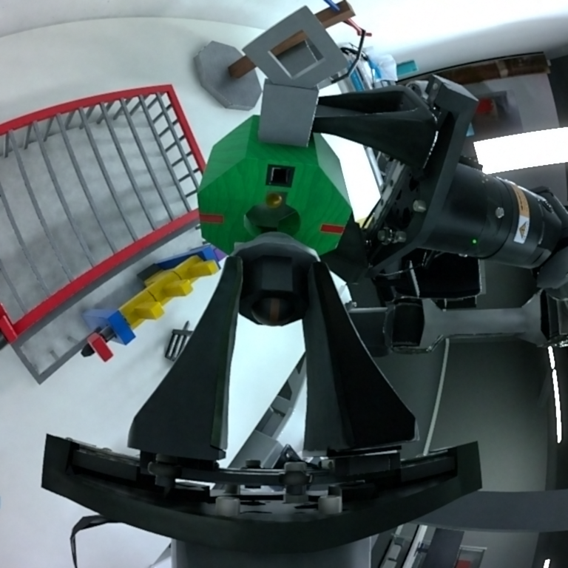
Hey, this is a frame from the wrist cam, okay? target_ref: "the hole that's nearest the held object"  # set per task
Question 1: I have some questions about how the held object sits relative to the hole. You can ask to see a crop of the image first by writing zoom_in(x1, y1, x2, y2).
zoom_in(150, 130, 370, 350)
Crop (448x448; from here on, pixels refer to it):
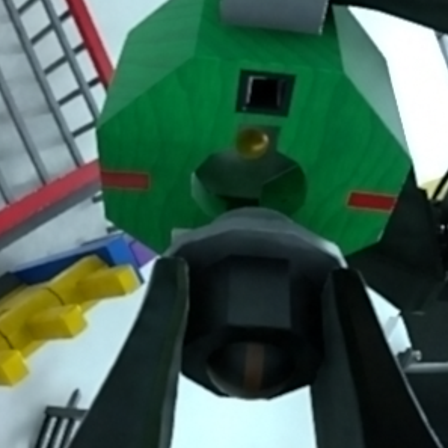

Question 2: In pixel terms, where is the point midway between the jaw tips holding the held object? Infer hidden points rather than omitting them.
[251, 295]

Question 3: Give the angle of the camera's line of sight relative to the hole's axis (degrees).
46

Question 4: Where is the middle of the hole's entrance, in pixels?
[250, 188]

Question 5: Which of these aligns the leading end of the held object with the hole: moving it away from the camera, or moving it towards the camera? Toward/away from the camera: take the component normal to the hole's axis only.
towards

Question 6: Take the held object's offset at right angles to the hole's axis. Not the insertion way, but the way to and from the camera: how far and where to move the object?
8 mm closer to the camera

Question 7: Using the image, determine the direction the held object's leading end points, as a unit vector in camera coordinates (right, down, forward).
[-0.01, -0.80, 0.60]

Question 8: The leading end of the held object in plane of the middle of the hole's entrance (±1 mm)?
no

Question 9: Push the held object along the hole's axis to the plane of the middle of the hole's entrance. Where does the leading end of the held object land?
[253, 213]

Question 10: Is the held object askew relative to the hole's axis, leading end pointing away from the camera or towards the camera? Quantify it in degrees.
4° away

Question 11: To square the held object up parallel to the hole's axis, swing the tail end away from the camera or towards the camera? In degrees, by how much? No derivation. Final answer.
4° away

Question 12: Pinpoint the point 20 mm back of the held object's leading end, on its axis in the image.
[251, 315]

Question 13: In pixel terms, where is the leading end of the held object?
[253, 241]

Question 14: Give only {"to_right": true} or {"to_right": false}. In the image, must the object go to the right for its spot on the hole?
{"to_right": false}
